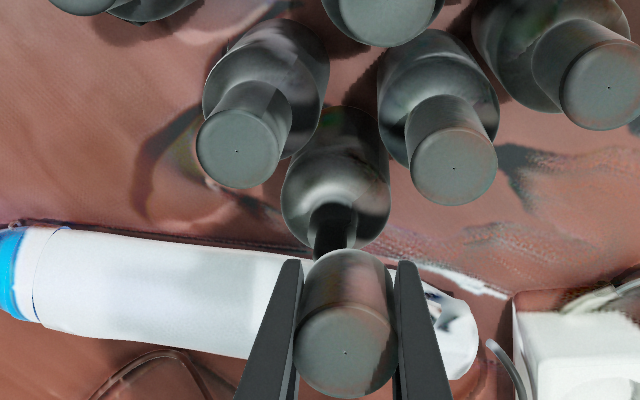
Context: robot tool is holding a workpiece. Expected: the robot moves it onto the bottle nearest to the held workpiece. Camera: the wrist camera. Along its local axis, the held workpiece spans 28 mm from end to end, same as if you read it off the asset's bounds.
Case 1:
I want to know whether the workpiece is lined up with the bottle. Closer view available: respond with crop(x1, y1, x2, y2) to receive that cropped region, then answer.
crop(250, 130, 520, 400)
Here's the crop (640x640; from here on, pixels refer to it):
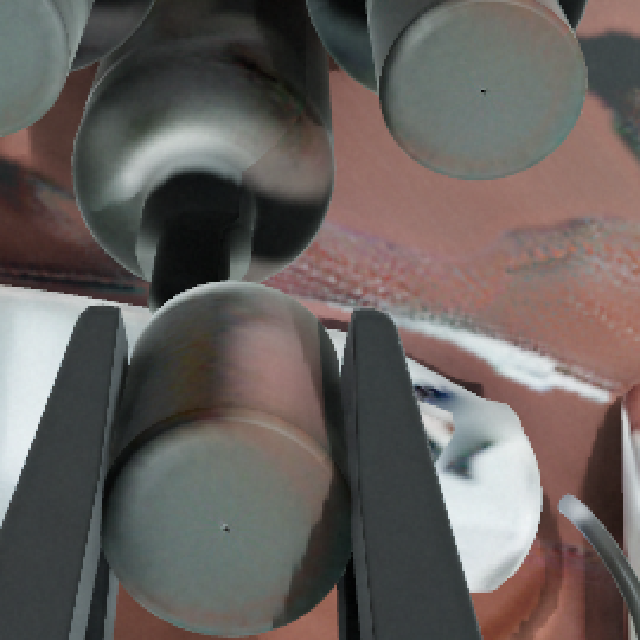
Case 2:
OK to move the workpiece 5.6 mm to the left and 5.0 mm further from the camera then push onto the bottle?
Not yet. Tilt the workpiece's back end 8.9 degrees further from the camera, pivoting on its leading end. Then make that move, and push it straight on.
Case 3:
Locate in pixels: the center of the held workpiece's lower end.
[234, 376]
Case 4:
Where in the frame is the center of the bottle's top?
[187, 302]
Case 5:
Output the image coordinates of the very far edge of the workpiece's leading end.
[225, 470]
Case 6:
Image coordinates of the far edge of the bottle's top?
[184, 336]
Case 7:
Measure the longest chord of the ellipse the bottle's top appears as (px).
79
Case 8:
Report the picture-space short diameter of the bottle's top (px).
67
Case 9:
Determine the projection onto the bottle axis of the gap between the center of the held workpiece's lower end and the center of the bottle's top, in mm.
21.3
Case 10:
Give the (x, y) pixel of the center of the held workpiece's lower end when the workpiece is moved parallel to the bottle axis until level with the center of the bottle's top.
[240, 268]
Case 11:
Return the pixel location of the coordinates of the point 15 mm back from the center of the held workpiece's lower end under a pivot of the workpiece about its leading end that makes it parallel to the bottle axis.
[229, 471]
